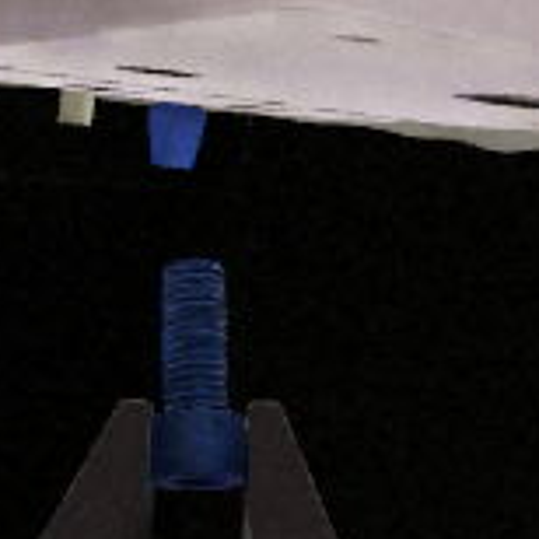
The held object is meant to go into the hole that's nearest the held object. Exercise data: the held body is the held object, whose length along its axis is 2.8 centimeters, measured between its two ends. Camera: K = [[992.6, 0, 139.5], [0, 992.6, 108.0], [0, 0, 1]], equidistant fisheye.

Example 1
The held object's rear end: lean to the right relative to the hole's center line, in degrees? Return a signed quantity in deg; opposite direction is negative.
6
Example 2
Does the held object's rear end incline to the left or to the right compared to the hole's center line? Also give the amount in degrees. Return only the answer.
Right, 6°
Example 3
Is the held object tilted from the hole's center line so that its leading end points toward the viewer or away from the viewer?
Away
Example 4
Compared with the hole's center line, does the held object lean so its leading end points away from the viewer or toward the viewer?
Away
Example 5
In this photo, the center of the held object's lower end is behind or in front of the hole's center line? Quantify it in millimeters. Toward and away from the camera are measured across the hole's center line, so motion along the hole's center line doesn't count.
Unclear from this view: somewhere between 23.0 mm in front and 6.0 mm behind. I'd look again from closer, or from another side.
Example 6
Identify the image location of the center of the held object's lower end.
(194, 269)
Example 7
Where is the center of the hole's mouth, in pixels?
(159, 72)
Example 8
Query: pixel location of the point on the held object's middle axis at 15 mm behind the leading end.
(196, 380)
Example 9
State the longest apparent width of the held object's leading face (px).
62 px
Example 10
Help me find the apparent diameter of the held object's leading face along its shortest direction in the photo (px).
22 px
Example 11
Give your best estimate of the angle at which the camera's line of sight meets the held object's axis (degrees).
69°
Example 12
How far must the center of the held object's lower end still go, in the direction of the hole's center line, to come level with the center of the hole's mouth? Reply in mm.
25.2 mm
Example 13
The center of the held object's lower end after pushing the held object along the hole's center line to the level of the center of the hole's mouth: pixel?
(215, 78)
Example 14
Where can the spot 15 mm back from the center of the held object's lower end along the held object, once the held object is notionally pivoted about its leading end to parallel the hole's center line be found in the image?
(181, 380)
